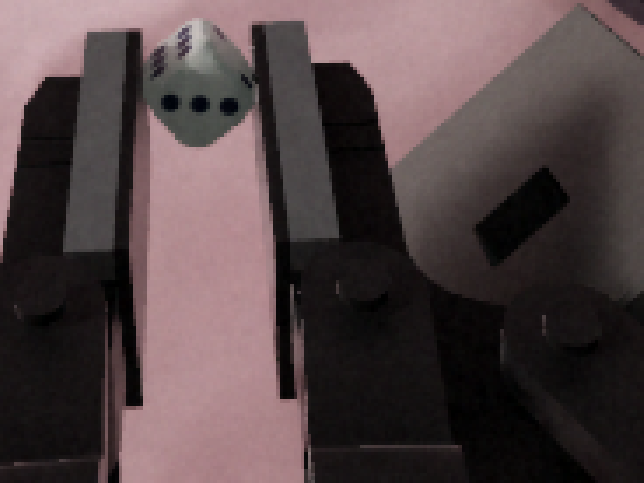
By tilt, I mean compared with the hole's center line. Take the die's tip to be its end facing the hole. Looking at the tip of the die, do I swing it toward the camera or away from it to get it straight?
Toward

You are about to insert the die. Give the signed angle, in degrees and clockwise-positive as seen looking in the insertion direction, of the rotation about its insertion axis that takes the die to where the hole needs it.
-7°

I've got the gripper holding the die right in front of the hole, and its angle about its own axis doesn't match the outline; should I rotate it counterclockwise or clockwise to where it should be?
Rotate it 7° counterclockwise.

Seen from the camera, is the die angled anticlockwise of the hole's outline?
No

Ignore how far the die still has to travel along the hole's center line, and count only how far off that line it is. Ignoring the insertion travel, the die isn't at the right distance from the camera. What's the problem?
It's too far from the camera.

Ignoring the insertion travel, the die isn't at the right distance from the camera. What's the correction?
Bring it closer to the camera.

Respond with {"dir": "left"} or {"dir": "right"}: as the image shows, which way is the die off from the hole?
{"dir": "left"}

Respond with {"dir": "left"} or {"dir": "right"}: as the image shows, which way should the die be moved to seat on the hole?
{"dir": "right"}
